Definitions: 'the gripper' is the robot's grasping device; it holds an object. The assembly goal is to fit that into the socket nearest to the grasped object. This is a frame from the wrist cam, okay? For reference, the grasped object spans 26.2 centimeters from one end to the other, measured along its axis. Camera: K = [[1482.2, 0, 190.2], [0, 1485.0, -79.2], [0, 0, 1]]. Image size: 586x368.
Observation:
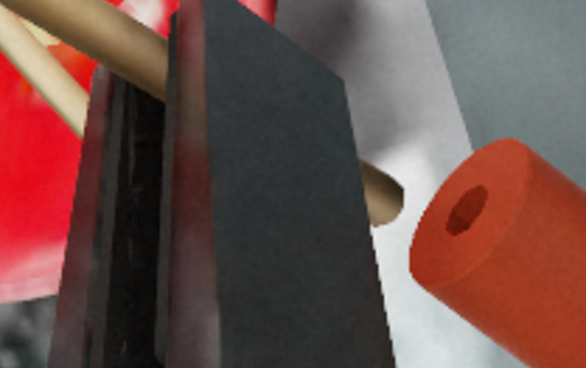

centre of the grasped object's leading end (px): [391, 206]
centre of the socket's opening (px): [466, 210]
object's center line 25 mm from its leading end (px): [249, 120]
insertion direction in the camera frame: [0.78, 0.60, 0.17]
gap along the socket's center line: 6.8 mm
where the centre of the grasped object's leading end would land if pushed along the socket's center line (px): [431, 237]
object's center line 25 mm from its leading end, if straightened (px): [238, 91]
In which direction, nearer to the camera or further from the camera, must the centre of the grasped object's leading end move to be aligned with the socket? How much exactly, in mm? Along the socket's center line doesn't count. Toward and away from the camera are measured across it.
3.6 mm nearer
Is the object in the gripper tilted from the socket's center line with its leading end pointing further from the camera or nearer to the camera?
further
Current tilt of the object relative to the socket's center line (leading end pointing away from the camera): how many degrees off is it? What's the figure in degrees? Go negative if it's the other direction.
17
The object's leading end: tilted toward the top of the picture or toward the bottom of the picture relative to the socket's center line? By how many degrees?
4 degrees up
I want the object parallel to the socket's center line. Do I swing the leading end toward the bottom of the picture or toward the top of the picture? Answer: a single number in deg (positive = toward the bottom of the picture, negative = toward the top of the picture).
4
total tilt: 18 degrees
